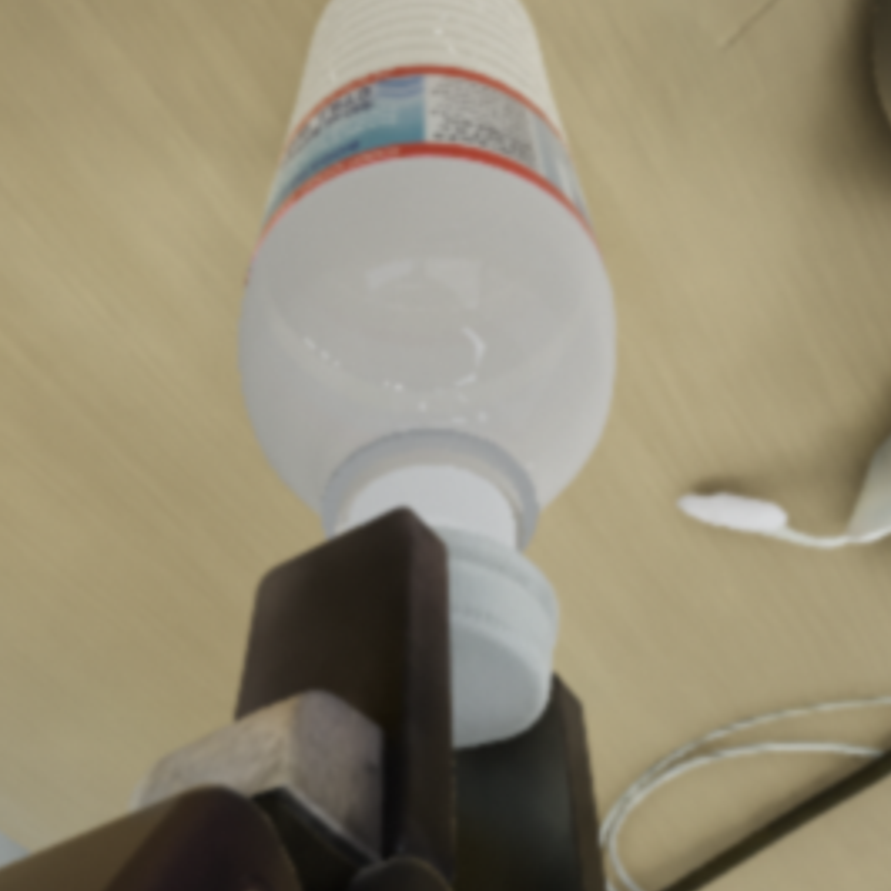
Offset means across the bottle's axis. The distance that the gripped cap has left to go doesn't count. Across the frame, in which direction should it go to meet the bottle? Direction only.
left
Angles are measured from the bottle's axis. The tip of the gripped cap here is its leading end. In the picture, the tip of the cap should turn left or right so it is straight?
left
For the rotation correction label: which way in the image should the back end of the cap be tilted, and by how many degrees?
Right, 9°
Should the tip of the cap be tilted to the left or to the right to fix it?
The tip should be tilted to the left.
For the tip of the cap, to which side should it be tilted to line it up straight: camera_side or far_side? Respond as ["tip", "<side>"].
["tip", "far_side"]
